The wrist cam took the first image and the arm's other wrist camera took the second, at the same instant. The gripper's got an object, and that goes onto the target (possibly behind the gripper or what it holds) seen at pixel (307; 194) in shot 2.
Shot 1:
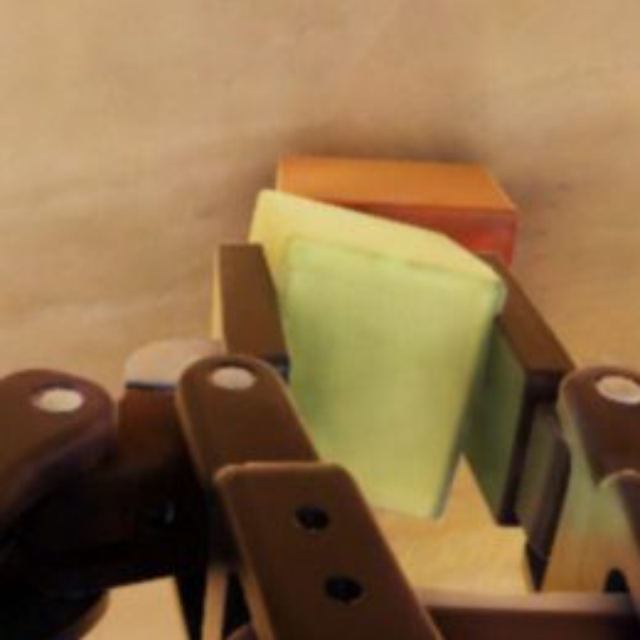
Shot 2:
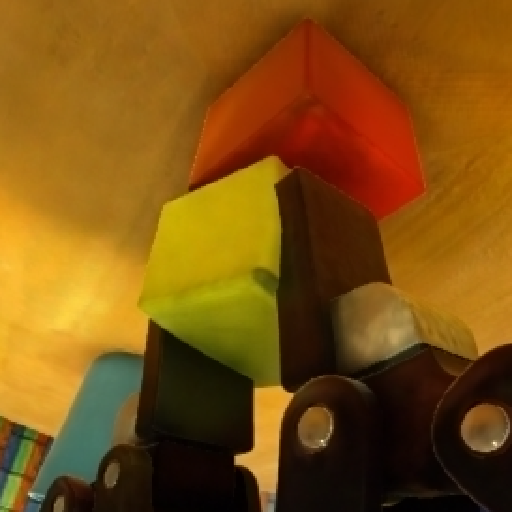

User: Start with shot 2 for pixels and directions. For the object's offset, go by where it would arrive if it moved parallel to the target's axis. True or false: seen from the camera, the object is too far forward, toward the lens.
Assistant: False
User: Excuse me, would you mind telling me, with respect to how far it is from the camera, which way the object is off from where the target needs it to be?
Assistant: Too far from the camera
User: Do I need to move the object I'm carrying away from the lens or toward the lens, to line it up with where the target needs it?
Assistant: I need to move it toward the lens.
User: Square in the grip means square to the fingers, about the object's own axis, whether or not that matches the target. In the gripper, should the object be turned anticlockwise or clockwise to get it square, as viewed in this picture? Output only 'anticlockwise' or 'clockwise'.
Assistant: anticlockwise
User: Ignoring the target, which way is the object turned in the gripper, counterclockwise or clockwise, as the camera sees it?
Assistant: It's turned clockwise in the gripper.
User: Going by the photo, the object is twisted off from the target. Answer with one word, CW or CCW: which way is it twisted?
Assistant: CW
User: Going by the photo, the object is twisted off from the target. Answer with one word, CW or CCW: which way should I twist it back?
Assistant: CCW
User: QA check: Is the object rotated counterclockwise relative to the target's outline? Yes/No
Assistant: No
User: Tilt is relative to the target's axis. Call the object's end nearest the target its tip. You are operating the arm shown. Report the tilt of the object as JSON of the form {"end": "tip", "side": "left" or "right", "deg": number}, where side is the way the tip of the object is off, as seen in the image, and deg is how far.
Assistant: {"end": "tip", "side": "right", "deg": 5}
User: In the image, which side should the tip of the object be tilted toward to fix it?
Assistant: Left
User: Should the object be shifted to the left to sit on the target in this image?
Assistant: No
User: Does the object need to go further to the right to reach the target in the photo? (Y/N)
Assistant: Y
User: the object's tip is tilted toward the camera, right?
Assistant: no
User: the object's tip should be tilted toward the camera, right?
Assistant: yes
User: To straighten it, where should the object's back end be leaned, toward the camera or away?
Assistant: It should be leaned away from the camera.
